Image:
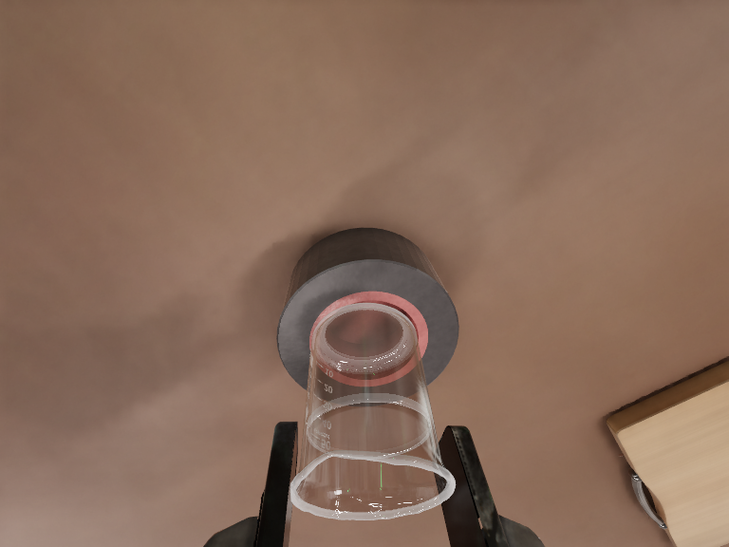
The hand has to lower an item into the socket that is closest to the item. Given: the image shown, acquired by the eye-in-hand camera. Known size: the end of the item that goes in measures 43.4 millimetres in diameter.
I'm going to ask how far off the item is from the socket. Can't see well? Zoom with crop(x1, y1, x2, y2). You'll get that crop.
crop(180, 170, 510, 500)
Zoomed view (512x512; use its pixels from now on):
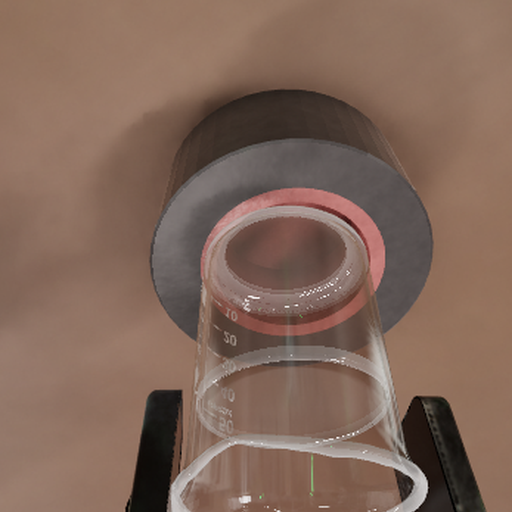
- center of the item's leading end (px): (285, 253)
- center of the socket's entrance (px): (293, 267)
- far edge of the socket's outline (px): (300, 324)
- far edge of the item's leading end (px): (292, 296)
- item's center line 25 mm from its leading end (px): (289, 335)
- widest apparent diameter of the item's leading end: 147 px
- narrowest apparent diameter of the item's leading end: 95 px
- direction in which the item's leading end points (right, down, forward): [-0.04, -0.65, 0.76]
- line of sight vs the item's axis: 50.5°
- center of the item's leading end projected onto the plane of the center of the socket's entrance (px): (284, 243)
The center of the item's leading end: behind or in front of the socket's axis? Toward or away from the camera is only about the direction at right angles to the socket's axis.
in front
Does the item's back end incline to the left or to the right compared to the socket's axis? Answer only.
left
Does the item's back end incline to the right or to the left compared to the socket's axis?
left
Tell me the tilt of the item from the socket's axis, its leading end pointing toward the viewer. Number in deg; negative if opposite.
13.1
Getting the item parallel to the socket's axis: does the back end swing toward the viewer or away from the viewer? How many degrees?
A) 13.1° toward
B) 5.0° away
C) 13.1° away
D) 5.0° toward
A
